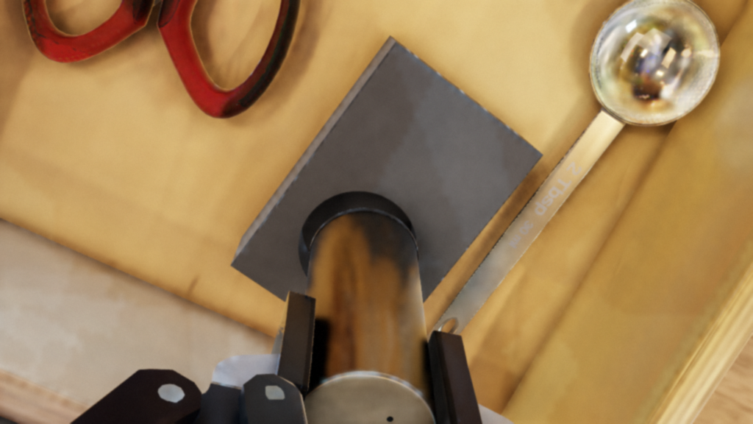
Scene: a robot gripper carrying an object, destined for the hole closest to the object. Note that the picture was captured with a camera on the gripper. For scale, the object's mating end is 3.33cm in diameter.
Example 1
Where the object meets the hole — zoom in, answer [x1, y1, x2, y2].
[180, 44, 560, 424]
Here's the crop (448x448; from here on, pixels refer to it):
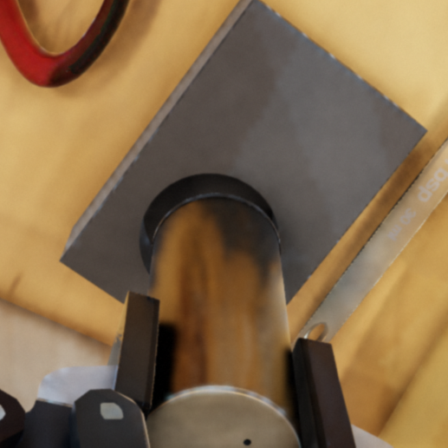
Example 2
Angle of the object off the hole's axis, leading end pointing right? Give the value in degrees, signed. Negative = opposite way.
1
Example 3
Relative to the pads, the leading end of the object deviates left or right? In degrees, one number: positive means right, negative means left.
0
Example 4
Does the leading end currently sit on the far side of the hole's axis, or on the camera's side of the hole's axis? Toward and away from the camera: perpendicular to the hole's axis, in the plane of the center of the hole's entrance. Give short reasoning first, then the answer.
Leading end at (216, 250), hole at (209, 241)
Gap along the axis ≈ 17.1 mm
Pushed straight in, it lands at (214, 230)
Its miss has a component of 10.4 px towards the camera
Scale that way ≈ 3.44 px/mm
Offset = 10.4 / 3.44 = 3.0 mm
=> Camera's side
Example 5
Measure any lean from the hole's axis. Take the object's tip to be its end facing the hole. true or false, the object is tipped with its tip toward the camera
true
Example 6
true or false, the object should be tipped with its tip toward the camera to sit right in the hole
false
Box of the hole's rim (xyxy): [139, 173, 278, 306]
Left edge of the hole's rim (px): (139, 245)
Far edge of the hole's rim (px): (213, 306)
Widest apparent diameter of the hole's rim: 140 px
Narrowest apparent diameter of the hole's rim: 132 px
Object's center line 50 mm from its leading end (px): (218, 365)
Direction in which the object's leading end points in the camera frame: [-0.02, -0.43, 0.90]
